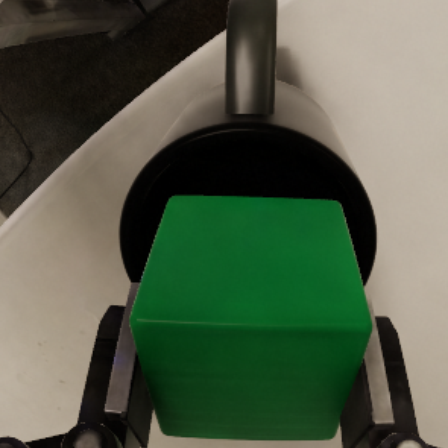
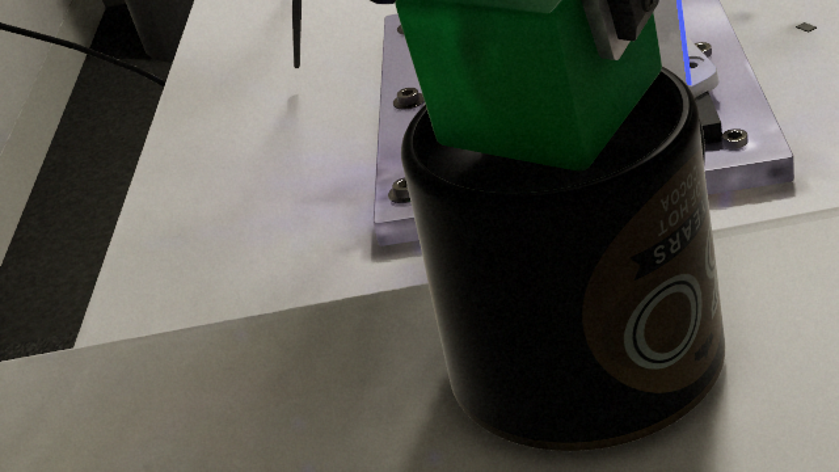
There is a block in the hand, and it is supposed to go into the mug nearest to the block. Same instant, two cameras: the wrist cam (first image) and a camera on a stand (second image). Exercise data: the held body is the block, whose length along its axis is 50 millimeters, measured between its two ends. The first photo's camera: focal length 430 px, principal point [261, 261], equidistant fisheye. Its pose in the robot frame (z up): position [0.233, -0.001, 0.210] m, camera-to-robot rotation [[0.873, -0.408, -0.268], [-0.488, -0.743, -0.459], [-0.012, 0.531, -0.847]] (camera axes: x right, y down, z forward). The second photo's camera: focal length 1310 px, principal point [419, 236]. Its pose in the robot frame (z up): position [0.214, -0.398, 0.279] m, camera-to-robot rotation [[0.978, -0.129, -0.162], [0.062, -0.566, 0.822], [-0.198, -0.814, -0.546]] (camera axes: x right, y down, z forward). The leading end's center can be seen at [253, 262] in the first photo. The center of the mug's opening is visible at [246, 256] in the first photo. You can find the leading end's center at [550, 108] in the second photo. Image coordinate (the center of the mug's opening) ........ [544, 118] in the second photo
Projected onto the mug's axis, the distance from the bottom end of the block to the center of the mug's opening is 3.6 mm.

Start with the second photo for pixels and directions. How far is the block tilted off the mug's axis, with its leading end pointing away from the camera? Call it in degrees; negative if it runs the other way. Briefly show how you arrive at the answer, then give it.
Leading end at [550, 108]
30 mm back along its center line: [529, 20]
If it were straight, that would be at [535, 14]
The difference has a component of 4.9 px toward the camera
At about 1.54 px/mm, that's 4.9 / 1.54 = 3.2 mm
Its back end leans asin(3.2 / 30) = 6° that way, so its leading end points away from the camera
Answer: +6
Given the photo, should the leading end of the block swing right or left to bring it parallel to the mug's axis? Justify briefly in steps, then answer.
Leading end at [550, 108]
30 mm back along its center line: [529, 20]
If it were straight, that would be at [535, 14]
The difference has a component of 6.3 px left
At about 3.64 px/mm, that's 6.3 / 3.64 = 1.7 mm
Its back end leans asin(1.7 / 30) = 3° that way, so its leading end points right
Answer: Left
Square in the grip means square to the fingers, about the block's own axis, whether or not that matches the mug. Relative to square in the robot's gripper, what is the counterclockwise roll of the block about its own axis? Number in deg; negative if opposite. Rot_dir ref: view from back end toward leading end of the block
+1
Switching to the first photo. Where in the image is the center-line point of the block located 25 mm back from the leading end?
[251, 319]
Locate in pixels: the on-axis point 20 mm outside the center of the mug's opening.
[243, 293]
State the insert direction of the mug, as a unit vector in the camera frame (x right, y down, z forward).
[0.01, -0.53, 0.85]
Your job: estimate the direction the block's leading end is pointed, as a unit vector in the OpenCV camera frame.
[0.00, -0.63, 0.78]
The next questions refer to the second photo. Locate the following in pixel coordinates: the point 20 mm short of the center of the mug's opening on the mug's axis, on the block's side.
[534, 57]
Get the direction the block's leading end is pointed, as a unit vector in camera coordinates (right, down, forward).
[0.25, 0.74, 0.62]
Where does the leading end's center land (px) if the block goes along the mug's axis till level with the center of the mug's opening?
[552, 118]
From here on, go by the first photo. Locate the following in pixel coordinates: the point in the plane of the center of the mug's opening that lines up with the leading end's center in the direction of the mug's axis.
[253, 256]
